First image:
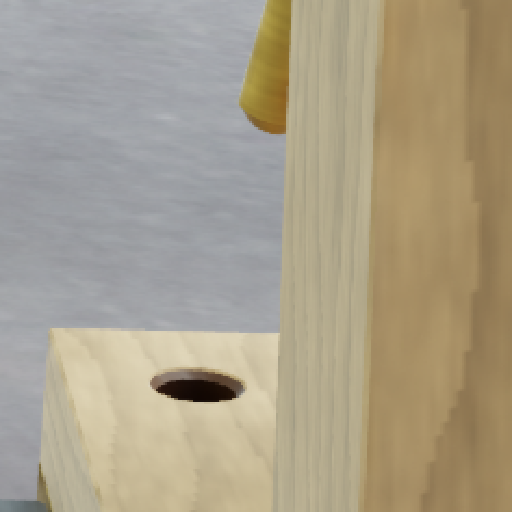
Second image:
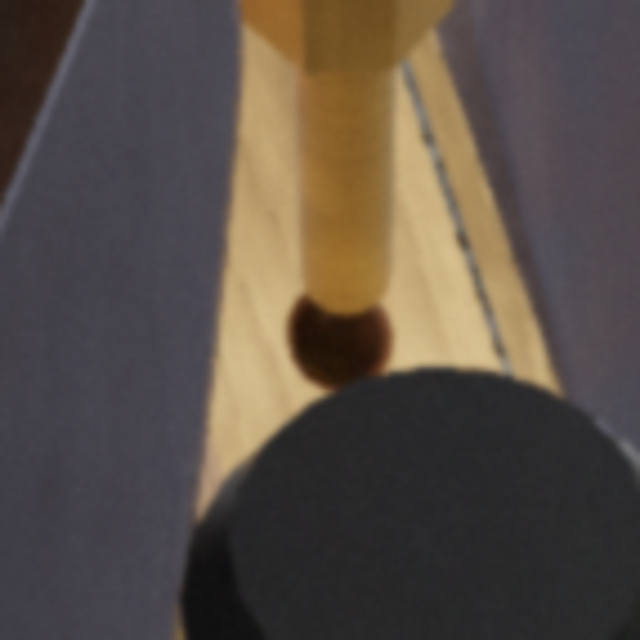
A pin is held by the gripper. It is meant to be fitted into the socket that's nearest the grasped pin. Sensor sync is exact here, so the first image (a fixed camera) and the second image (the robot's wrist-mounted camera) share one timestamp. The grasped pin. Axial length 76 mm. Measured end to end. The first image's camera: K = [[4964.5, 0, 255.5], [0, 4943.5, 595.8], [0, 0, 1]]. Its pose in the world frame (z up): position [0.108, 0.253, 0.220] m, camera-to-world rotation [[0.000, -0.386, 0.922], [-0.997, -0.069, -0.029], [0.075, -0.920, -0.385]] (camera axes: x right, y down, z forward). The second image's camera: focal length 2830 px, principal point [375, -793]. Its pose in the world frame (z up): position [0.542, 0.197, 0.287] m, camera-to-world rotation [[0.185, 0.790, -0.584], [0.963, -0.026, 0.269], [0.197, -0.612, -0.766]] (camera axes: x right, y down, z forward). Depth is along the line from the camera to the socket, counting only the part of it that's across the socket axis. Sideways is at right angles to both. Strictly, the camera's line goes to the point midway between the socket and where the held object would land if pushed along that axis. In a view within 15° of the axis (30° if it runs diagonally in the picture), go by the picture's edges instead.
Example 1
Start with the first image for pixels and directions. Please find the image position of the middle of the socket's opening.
[197, 384]
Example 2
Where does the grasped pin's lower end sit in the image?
[269, 125]
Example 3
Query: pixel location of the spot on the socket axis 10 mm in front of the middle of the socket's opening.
[206, 268]
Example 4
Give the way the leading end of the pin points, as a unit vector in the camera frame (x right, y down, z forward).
[-0.25, 0.85, 0.45]
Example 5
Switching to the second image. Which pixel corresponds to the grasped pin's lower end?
[346, 276]
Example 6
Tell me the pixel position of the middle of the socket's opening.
[340, 335]
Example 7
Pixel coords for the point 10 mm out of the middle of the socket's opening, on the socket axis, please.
[367, 290]
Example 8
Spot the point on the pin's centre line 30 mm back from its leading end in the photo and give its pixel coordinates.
[344, 76]
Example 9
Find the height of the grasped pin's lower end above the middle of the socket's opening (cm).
2.2 cm
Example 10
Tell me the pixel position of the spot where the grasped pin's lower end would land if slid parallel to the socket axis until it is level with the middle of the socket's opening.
[288, 375]
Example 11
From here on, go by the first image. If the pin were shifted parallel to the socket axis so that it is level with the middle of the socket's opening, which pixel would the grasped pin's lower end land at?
[249, 378]
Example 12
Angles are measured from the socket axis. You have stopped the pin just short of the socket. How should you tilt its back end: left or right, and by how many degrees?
Left, 10.4°
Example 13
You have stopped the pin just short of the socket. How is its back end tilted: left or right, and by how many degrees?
Right, 10.4°
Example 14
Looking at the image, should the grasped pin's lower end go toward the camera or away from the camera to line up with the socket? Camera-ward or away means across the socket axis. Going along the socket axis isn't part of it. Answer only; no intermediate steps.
toward
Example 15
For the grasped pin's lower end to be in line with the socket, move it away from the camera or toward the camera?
toward
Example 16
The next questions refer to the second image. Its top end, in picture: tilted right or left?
left
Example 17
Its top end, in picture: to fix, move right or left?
right
